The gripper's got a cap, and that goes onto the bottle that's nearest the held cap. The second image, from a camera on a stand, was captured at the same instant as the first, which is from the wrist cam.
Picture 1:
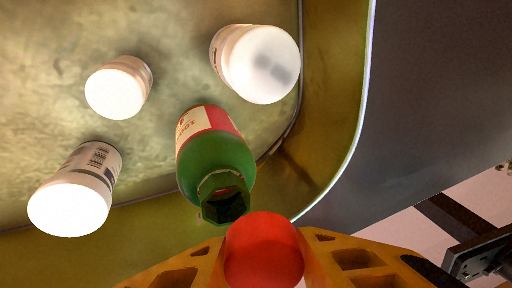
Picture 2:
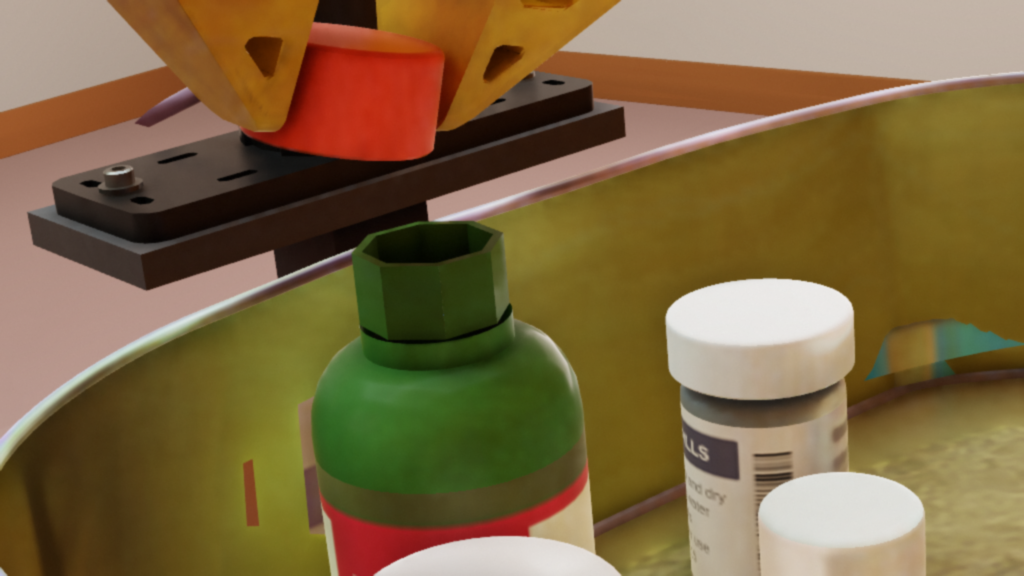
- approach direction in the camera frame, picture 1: [-0.28, -0.42, 0.86]
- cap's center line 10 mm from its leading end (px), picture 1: (263, 261)
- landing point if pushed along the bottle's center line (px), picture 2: (351, 252)
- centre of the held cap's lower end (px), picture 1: (261, 239)
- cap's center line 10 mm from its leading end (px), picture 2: (344, 69)
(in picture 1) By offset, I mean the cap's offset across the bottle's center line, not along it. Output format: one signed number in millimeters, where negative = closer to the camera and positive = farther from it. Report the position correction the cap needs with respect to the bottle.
-6.9
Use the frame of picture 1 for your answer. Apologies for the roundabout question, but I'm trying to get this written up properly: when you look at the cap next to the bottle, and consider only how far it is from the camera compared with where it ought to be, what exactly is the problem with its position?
It's too far from the camera
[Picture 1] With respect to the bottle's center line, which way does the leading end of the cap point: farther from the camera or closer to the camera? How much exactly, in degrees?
farther, 6°
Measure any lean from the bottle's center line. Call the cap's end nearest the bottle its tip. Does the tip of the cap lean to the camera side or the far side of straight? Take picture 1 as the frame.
It leans to the far side, by 6°.
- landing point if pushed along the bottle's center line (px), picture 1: (249, 210)
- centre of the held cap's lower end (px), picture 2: (336, 139)
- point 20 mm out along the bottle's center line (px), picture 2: (413, 107)
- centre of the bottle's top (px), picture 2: (428, 242)
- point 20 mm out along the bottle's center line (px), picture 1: (236, 243)
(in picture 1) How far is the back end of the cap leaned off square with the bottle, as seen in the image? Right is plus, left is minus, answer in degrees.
-12°
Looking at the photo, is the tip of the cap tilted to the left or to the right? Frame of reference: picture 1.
To the right.
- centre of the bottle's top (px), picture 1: (226, 206)
